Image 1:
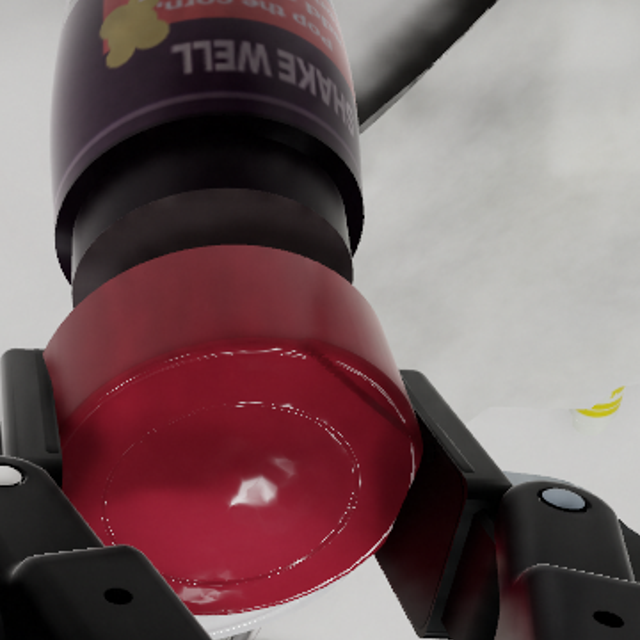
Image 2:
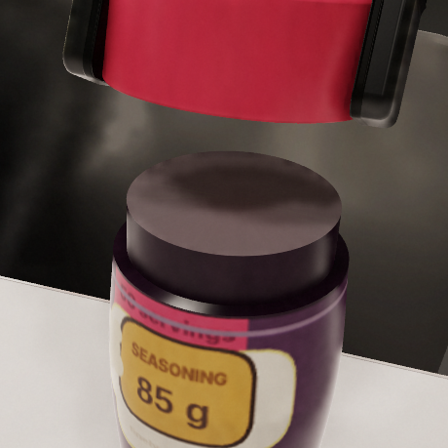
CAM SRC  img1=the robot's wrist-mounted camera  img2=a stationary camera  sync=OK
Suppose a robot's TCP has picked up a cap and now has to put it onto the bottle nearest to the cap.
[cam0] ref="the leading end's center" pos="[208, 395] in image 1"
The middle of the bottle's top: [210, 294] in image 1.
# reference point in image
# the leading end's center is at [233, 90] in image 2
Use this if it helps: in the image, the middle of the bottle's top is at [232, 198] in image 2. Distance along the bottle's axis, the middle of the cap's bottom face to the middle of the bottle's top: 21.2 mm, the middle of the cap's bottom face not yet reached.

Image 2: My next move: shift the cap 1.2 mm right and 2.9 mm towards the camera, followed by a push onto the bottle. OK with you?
No. Swing the cap's tail end 5° left and 12° towards the camera, pivoting on its leading end. Then make that move, and slide it straight on.
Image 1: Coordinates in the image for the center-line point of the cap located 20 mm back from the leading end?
[228, 495]
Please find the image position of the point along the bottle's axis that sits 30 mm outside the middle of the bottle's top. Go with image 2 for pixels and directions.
[242, 51]
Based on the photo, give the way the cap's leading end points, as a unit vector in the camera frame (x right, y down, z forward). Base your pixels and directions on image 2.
[-0.10, 0.92, 0.38]
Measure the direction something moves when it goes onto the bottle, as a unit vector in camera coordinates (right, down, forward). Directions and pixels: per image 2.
[0.02, 0.83, 0.56]
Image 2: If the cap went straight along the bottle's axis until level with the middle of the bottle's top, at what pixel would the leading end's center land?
[227, 191]
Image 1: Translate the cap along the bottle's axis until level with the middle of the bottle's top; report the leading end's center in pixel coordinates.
[201, 281]
